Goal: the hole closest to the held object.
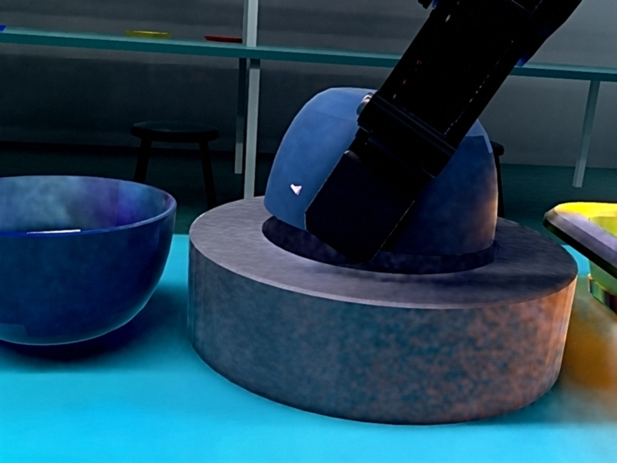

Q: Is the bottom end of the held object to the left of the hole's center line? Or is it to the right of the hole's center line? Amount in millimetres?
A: left, 1.1 mm

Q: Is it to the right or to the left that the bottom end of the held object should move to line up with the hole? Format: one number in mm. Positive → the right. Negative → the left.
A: 1.1

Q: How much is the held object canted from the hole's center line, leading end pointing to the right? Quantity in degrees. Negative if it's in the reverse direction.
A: -4.2

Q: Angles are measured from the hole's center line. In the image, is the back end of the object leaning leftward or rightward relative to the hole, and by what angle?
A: Rightward, 4.2°

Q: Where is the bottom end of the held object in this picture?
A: x=377, y=217

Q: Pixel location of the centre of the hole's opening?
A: x=379, y=234

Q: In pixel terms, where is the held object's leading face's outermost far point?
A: x=379, y=194

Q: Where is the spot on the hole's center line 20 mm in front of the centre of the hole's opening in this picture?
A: x=387, y=161

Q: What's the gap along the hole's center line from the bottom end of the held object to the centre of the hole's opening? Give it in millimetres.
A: 4.5 mm

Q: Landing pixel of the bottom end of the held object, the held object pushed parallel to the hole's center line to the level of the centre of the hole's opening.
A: x=375, y=233
